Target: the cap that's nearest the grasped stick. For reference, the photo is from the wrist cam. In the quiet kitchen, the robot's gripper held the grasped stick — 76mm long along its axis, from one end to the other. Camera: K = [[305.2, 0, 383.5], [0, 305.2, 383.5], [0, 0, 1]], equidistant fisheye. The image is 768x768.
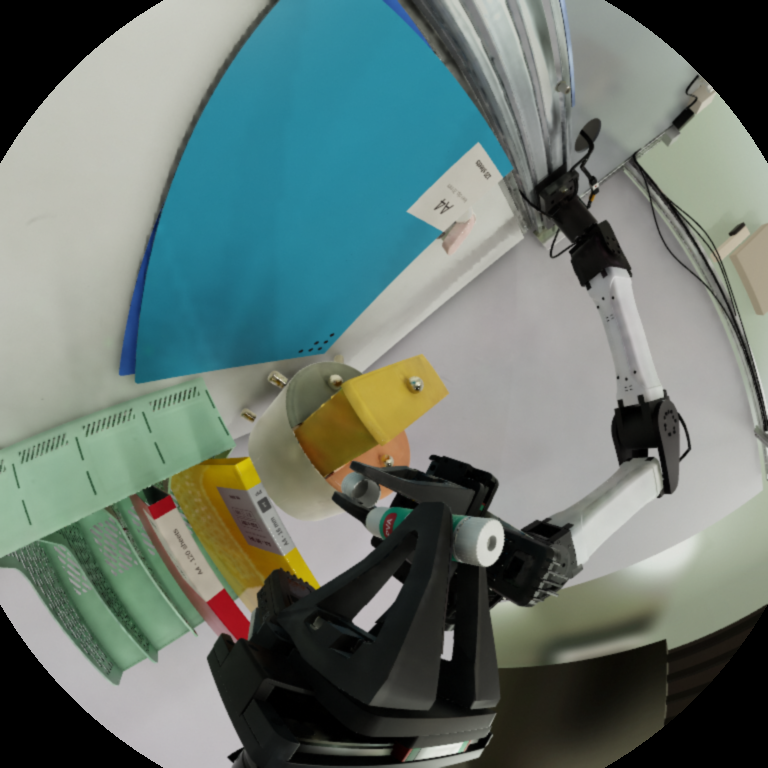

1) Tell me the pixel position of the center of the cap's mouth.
[366, 494]
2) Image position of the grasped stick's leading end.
[376, 520]
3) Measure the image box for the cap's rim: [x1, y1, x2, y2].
[352, 480, 379, 507]
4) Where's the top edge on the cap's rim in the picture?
[366, 480]
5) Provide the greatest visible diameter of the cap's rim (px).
29
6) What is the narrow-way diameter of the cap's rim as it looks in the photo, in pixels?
26
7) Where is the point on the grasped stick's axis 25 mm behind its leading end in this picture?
[405, 527]
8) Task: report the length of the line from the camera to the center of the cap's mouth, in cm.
18.7 cm
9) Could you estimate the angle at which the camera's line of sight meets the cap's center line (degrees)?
28
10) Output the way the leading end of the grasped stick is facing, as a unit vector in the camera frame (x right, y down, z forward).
[-0.58, 0.22, 0.78]
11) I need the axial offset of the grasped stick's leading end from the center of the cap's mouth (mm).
18.5
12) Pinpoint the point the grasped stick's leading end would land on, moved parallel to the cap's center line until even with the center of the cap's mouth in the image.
[364, 510]
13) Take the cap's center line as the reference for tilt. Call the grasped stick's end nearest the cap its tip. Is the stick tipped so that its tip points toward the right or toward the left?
Its tip points toward the left.
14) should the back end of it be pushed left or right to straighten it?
left
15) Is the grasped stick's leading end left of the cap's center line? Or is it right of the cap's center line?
left
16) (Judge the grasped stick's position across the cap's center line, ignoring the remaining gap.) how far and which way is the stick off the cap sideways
1.3 mm left
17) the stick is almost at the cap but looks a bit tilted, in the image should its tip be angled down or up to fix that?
its tip should be angled up.
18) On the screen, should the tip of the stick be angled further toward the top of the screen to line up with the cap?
Yes
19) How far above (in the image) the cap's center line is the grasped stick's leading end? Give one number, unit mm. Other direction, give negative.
-10.4
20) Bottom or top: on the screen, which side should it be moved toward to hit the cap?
top
